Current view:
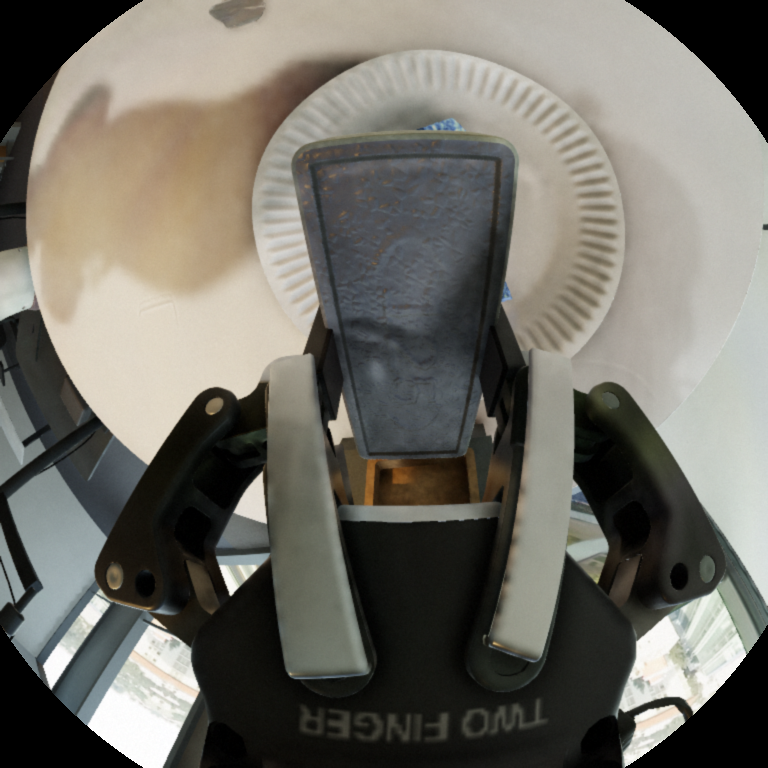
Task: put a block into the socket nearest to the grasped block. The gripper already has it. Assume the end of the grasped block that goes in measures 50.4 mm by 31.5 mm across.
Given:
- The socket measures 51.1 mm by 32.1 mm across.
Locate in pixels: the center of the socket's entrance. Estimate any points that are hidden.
[420, 484]

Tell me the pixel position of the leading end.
[411, 432]

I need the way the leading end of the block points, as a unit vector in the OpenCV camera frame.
[0.07, 0.67, 0.74]

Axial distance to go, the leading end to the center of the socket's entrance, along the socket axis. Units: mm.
24 mm

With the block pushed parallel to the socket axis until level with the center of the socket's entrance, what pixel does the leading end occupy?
[419, 455]

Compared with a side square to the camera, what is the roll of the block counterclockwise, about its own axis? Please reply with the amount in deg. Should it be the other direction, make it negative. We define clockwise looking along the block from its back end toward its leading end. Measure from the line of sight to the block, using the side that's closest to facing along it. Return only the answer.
1

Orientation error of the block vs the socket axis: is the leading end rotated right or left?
Left

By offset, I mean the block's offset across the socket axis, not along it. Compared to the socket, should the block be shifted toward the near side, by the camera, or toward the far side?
Toward the near side, 17 mm.

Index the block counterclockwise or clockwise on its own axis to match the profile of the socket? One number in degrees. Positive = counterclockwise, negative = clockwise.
-1
